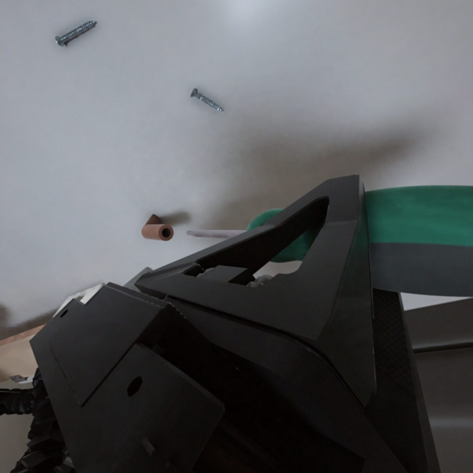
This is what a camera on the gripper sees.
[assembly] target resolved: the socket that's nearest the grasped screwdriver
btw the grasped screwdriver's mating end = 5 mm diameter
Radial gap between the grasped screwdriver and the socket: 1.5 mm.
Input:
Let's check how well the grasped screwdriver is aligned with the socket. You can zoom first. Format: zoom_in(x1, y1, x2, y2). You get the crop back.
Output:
zoom_in(140, 170, 240, 270)
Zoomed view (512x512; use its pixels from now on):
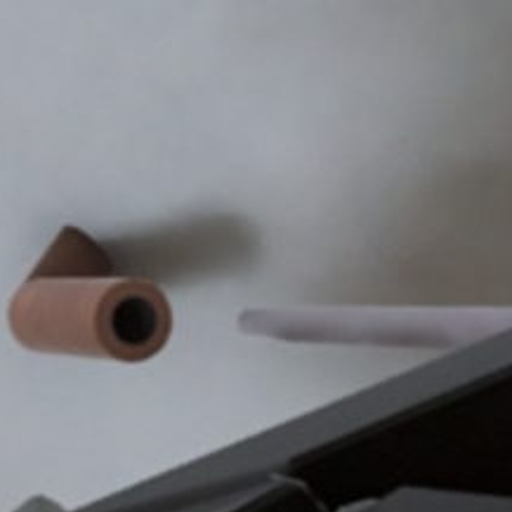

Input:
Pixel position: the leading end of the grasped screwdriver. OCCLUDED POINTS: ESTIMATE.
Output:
(239, 322)

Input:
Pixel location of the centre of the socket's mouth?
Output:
(134, 321)

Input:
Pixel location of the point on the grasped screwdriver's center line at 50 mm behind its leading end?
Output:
(449, 327)

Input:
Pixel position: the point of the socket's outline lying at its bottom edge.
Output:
(133, 345)

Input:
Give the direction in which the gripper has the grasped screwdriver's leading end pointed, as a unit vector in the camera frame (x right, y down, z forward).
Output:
[-0.63, -0.02, 0.78]

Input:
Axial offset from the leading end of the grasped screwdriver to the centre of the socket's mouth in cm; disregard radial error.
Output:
4.34 cm

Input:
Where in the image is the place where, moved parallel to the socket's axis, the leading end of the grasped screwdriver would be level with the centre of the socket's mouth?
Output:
(113, 315)

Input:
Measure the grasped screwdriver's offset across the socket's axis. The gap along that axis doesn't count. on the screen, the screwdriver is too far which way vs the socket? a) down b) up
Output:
b

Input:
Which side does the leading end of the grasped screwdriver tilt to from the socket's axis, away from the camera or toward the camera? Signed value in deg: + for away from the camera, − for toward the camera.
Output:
0

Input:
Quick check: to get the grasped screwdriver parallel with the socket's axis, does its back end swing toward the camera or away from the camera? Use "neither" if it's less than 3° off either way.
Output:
neither

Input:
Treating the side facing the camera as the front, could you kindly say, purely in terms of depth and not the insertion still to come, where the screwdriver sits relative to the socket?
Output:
In front of it

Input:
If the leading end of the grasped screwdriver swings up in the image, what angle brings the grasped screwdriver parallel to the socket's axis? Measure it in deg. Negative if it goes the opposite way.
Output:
+1

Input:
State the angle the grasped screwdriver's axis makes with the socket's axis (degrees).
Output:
1°
